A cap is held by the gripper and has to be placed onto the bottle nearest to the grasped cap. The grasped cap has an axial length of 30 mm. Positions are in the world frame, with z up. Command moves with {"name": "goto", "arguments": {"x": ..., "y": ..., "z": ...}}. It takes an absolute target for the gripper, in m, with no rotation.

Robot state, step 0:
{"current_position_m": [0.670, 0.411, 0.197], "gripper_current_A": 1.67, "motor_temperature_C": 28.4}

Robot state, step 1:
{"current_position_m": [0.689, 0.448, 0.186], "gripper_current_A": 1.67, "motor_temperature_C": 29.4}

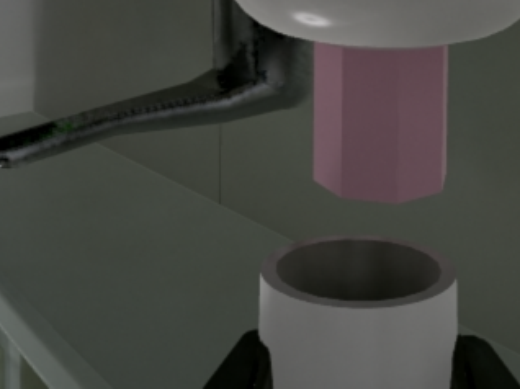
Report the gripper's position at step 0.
[0.670, 0.411, 0.197]
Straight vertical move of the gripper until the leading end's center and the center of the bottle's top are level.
{"name": "goto", "arguments": {"x": 0.689, "y": 0.448, "z": 0.179}}
